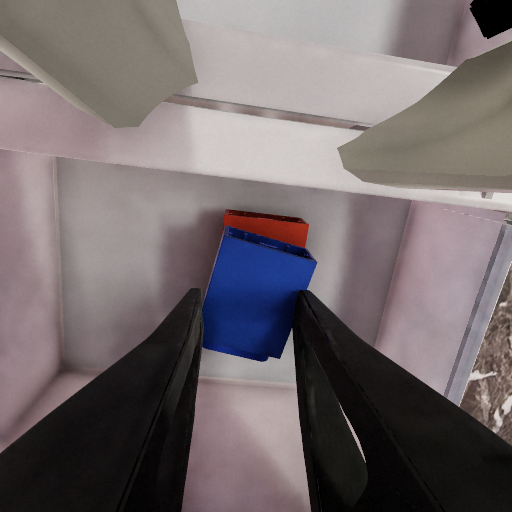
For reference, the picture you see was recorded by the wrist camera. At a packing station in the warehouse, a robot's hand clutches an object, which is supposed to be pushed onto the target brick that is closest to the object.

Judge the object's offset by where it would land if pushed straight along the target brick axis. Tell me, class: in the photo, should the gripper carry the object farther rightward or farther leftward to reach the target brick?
It should carry it farther rightward.
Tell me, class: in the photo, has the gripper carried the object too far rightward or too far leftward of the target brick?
It has carried it too far leftward.
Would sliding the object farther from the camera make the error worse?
Yes
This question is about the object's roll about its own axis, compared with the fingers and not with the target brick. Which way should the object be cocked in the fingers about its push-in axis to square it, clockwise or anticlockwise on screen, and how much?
anticlockwise, 15°
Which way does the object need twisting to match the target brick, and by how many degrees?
Counterclockwise, 10°
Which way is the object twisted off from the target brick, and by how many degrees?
Clockwise, 10°
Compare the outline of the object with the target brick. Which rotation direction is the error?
Clockwise
